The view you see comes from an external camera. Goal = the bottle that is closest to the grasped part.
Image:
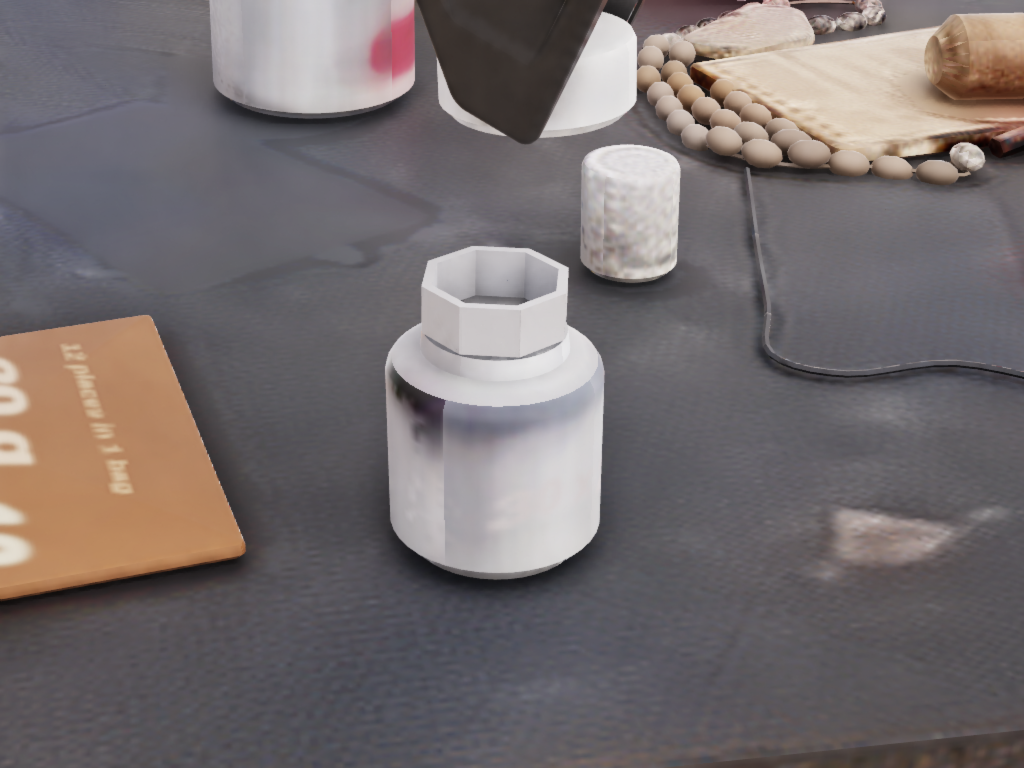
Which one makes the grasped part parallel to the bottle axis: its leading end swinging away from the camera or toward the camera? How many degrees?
Away, 1 deg
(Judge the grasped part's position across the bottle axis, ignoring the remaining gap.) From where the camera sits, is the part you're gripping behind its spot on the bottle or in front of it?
Behind
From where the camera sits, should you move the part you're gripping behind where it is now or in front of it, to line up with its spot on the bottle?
In front
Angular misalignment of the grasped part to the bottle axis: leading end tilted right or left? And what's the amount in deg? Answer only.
Right, 2 deg
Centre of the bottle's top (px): x=496, y=276
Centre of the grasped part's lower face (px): x=537, y=107
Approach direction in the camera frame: [-0.02, 0.88, 0.48]
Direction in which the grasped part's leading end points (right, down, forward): [0.02, 0.88, 0.47]
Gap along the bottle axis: 2.44 cm
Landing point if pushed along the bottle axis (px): x=533, y=268
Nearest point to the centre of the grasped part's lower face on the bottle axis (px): x=499, y=115
